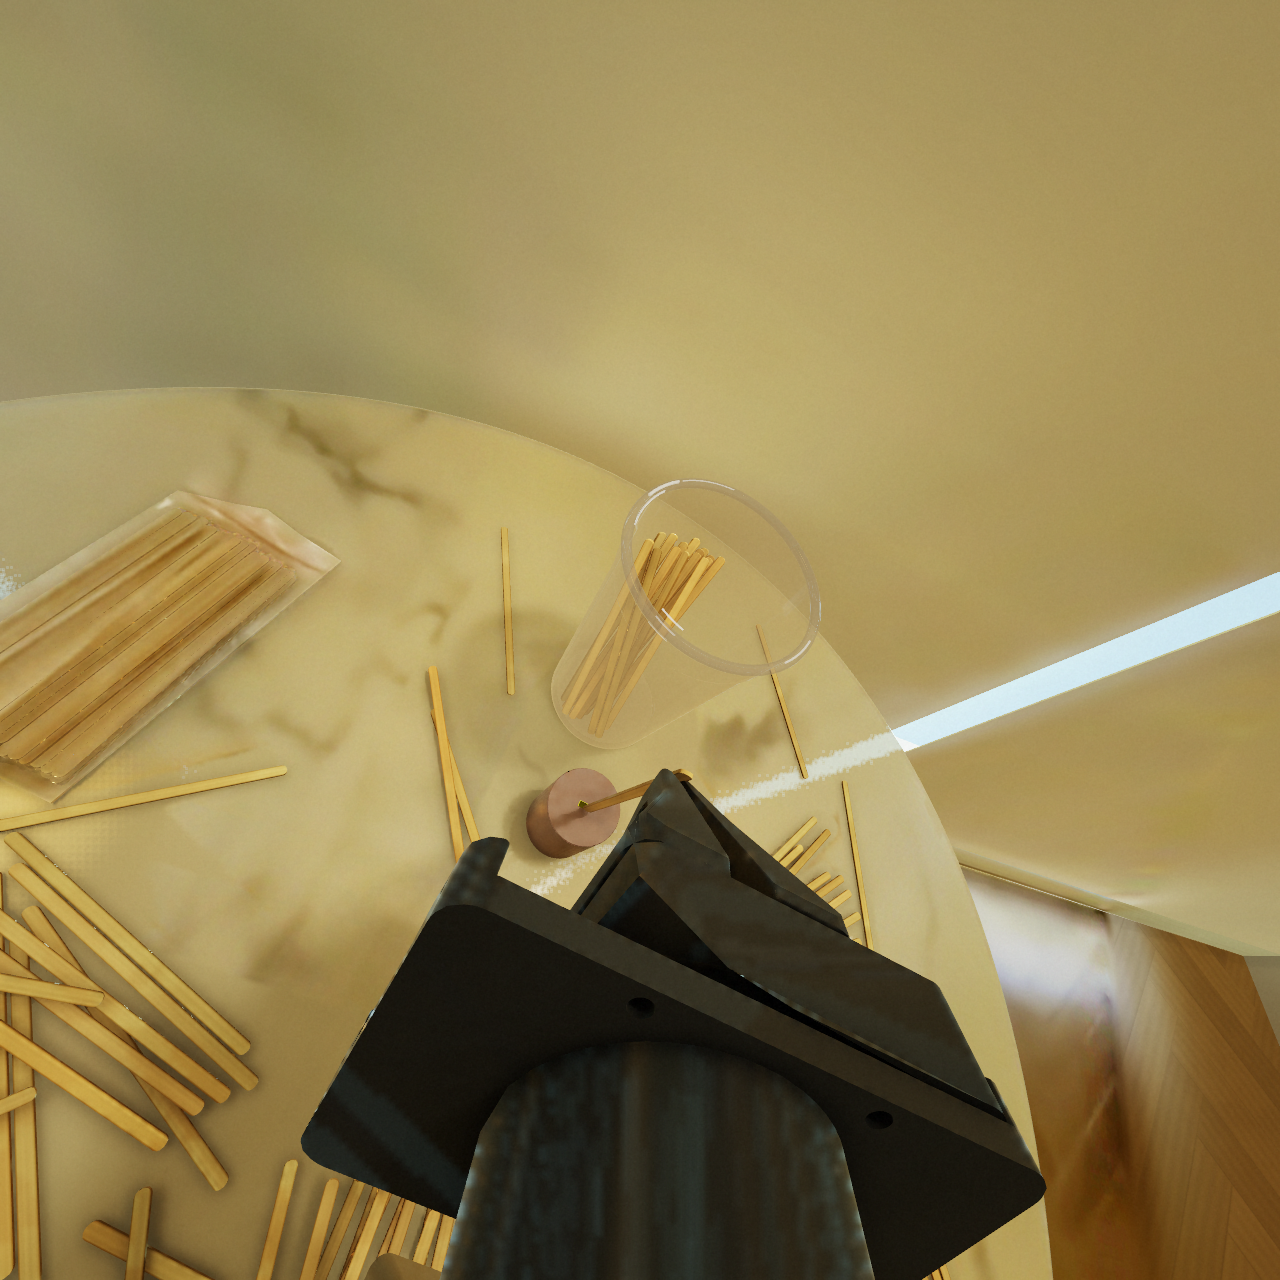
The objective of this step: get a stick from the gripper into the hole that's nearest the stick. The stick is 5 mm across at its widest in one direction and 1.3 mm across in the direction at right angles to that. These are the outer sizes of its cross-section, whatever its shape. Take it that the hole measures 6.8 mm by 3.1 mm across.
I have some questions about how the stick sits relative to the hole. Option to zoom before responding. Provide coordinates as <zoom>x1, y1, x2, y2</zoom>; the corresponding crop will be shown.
<zoom>510, 750, 610, 850</zoom>
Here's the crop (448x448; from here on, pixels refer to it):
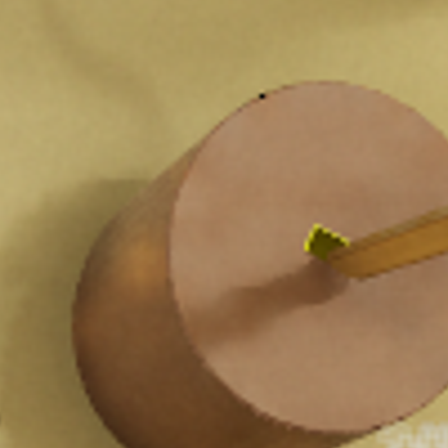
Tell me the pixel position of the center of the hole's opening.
(336, 251)
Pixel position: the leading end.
(342, 266)
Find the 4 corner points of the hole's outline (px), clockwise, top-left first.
(316, 226), (366, 252), (356, 276), (306, 250)
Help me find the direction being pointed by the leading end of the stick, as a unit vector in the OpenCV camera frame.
[-0.32, 0.36, 0.87]
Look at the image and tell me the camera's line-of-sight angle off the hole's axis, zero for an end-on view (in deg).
22.3
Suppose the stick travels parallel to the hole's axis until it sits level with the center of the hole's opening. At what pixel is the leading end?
(341, 267)
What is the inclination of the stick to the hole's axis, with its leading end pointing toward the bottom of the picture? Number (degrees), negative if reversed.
-7.0
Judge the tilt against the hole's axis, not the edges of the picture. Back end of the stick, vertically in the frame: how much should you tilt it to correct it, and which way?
7.0°, up
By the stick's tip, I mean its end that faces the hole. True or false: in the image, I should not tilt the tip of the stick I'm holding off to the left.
False
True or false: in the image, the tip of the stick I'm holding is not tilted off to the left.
True
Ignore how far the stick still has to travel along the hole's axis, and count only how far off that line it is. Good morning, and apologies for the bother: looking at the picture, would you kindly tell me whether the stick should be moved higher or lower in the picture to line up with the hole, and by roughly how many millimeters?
Higher, by 1.8 mm
